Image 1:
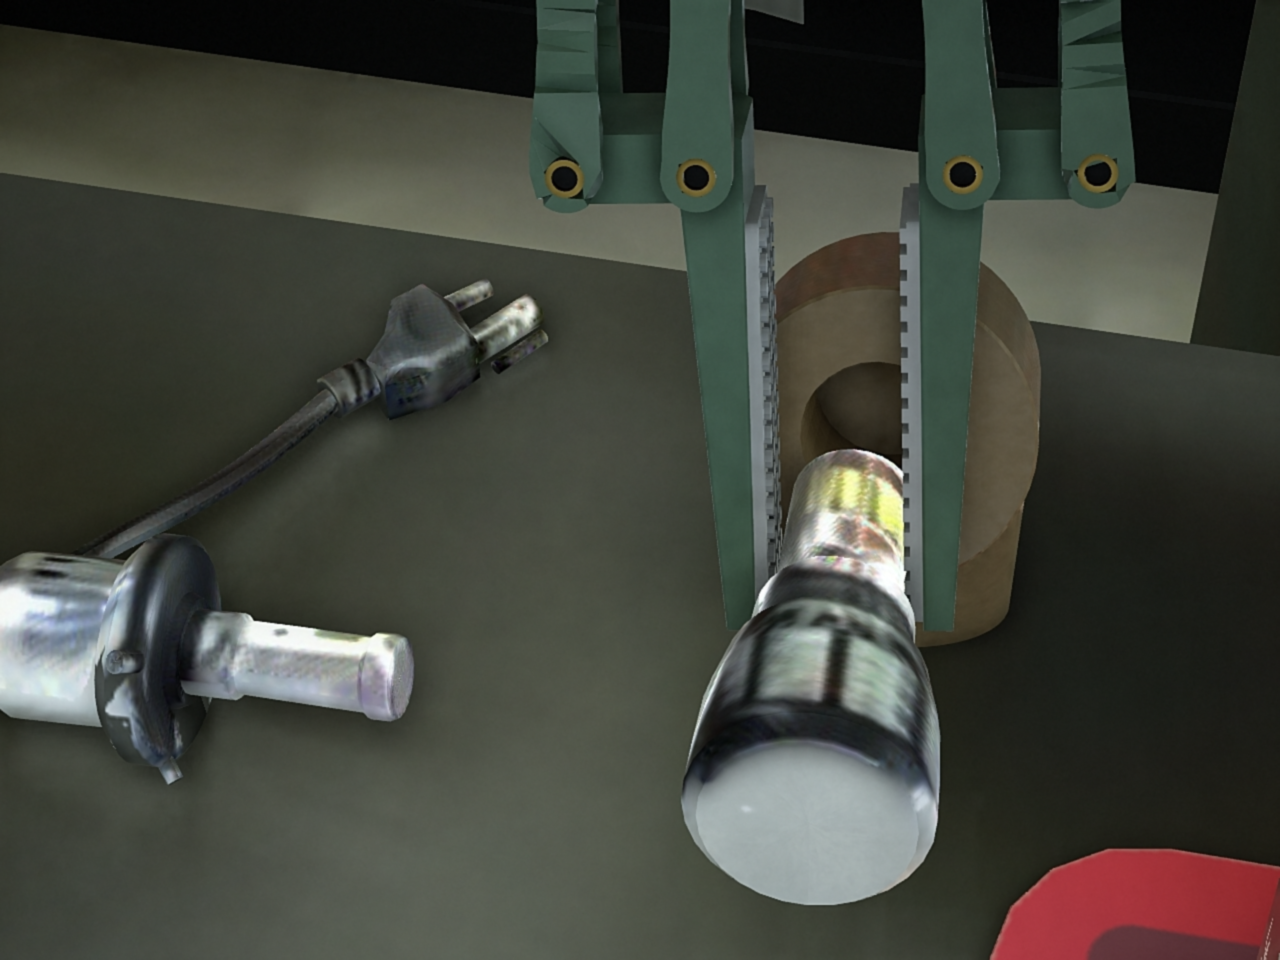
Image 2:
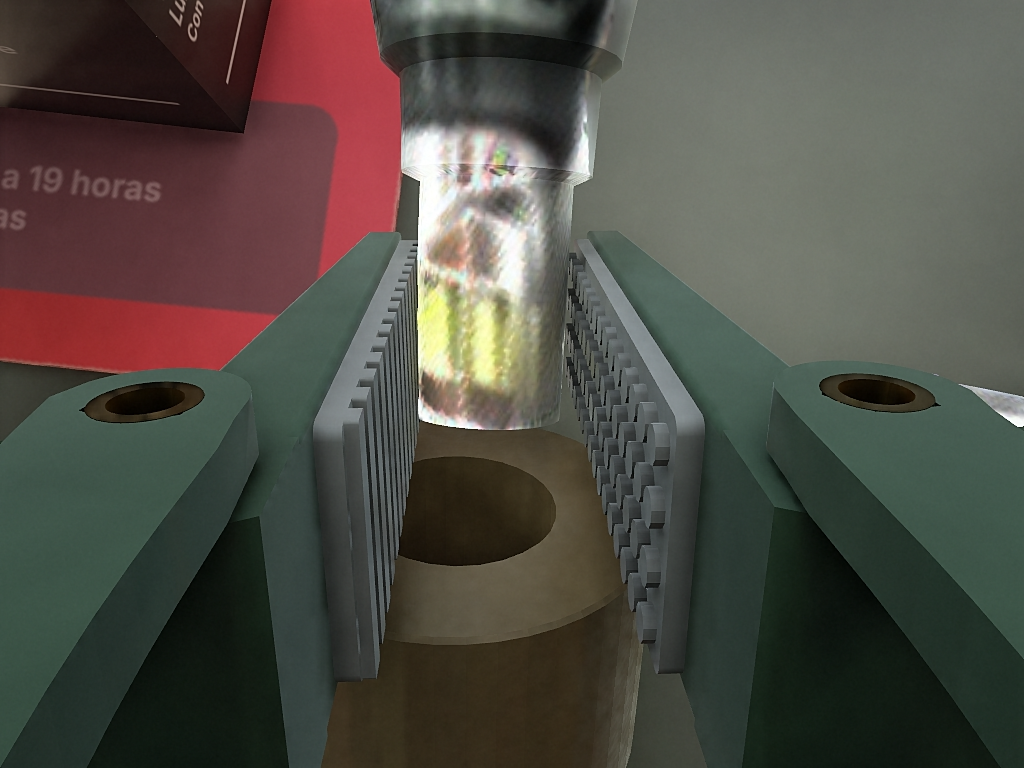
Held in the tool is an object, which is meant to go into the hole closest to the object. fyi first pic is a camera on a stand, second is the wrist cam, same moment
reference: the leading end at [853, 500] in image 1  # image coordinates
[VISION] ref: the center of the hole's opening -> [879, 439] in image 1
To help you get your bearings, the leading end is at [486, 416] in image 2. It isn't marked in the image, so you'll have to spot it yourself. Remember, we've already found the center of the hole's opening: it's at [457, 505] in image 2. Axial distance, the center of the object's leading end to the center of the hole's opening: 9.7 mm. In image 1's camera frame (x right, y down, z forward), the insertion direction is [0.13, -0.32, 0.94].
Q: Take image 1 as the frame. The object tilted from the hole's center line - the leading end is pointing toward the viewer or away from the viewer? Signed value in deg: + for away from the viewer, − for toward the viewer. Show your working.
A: Leading end at [853, 500]
50 mm back along its center line: [825, 690]
If it were straight, that would be at [831, 608]
The difference has a component of 87.2 px away from the viewer
At about 6.1 px/mm, that's 87.2 / 6.1 = 14.3 mm
Its back end leans asin(14.3 / 50) = 17° that way, so its leading end points toward the viewer
Answer: -17

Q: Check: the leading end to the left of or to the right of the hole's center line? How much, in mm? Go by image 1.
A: 2.3 mm left

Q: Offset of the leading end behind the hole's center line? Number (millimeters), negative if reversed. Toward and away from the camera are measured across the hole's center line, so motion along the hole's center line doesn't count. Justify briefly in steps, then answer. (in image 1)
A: Image 1: leading end at [853, 500], hole at [879, 439]
Image 2: leading end at [486, 416], hole at [457, 505]
Let g be the gap along the axis, d the offset away from image 1's camera, and s the offset to the right in image 1
s ≈ -2.3 mm
In image 1 it looks 10.7 mm out along the axis: 0.31 g + 0.95 d + 0.01 s = 10.7
In image 2 it looks 12.1 mm out along the axis: 0.84 g + 0.52 d + 0.12 s = 12.1
Solving: g = 9.7 mm, d = 8.1 mm
Answer: +8.1
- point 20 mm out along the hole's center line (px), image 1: [872, 477]
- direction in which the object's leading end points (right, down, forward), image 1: [0.14, -0.58, 0.80]
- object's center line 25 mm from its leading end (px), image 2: [493, 233]
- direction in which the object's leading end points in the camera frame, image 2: [-0.04, 0.99, 0.13]
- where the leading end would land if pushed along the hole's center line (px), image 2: [485, 477]
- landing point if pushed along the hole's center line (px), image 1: [857, 481]
